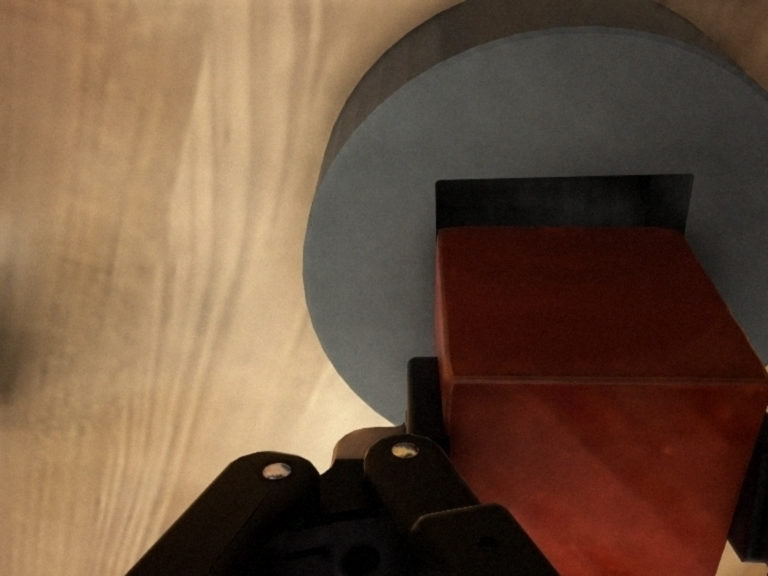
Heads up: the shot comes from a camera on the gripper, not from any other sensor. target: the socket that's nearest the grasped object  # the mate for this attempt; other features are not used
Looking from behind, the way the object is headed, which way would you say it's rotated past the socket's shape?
Clockwise.

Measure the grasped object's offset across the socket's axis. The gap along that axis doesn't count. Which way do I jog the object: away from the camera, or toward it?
toward

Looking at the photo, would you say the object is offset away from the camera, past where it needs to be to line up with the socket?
Yes

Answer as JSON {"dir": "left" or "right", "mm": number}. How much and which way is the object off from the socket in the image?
{"dir": "left", "mm": 3.9}
